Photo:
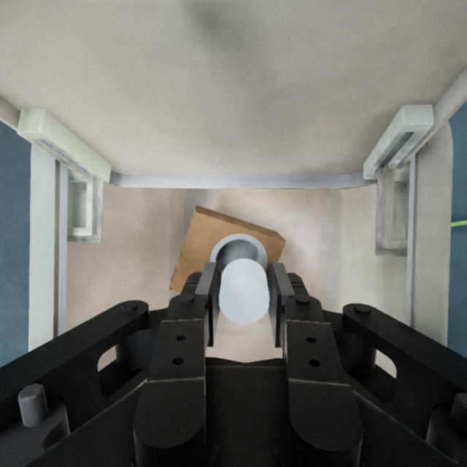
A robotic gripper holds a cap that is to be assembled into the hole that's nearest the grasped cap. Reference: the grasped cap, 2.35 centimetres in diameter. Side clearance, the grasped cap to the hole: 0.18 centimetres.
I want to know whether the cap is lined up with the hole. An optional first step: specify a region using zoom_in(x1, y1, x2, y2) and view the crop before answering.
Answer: zoom_in(180, 200, 300, 320)
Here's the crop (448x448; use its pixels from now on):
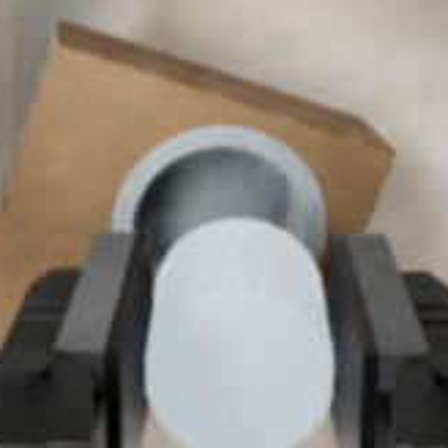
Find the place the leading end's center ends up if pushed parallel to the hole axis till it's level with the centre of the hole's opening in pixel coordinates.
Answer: [219, 243]
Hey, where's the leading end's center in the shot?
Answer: [238, 296]
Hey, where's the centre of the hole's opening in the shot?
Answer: [219, 229]
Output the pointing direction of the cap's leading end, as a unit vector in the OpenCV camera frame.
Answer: [0.02, -0.29, 0.96]
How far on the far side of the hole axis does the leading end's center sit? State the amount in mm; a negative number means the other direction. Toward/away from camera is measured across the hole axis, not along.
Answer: 2.1
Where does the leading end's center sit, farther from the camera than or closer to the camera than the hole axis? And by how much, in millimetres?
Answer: Farther, 2.1 mm
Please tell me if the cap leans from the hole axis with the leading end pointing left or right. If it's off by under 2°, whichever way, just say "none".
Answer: Right
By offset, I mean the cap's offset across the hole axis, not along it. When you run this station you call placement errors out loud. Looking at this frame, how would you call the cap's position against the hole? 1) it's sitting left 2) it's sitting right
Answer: 1
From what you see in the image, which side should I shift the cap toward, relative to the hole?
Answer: The right
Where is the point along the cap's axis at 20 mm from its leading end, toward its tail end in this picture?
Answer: [239, 363]
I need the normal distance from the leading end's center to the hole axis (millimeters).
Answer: 2.2 mm
